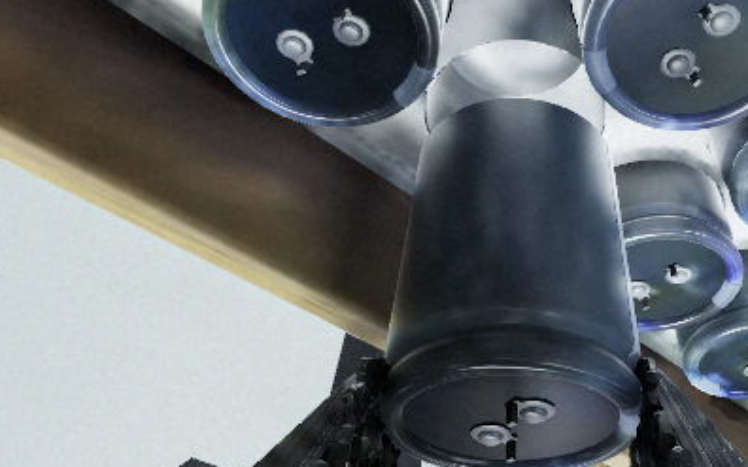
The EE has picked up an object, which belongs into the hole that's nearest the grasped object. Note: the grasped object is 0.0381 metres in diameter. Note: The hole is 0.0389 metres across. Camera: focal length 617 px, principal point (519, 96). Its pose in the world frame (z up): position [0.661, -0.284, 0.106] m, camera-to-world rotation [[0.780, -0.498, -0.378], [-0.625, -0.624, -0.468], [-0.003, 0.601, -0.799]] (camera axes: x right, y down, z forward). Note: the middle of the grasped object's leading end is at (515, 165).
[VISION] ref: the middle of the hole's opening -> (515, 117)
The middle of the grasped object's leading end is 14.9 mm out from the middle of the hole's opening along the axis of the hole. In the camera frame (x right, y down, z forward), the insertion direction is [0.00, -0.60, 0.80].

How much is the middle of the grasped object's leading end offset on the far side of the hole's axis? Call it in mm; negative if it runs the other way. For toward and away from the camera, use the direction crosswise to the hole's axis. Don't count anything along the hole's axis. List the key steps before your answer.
Leading end at (515, 165), hole at (515, 117)
Gap along the axis ≈ 14.9 mm
Pushed straight in, it lands at (516, 119)
Its miss has a component of 1.3 px away from the camera
Scale that way ≈ 3.54 px/mm
Offset = 1.3 / 3.54 = 0.4 mm
So: 0.4
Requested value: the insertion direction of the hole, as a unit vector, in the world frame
[0.00, 0.00, -1.00]
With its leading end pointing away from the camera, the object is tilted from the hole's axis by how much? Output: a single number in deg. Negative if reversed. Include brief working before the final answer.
Leading end at (515, 165)
50 mm back along its center line: (511, 430)
If it were straight, that would be at (513, 419)
The difference has a component of 11.2 px away from the camera
At about 3.48 px/mm, that's 11.2 / 3.48 = 3.2 mm
Its tail end leans asin(3.2 / 50) = 4° that way, so its leading end points towards the camera
So: -4
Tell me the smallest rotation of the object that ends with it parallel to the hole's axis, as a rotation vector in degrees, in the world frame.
[-3, 2, 0]
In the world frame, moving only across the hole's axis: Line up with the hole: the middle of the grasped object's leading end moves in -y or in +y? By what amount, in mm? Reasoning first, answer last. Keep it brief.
Move right ≈ -0.2 mm, along [0.77, -0.63, 0.00]
Move away from the camera ≈ -0.4 mm, along [-0.63, -0.77, 0.00]
y: -0.2 × -0.63 + -0.4 × -0.77 = 0.4 mm
So: 0.4 mm +y
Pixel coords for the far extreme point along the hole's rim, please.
(514, 182)
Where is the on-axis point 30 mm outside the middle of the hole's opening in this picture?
(514, 222)
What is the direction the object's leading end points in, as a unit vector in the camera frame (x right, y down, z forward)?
[0.01, -0.65, 0.76]
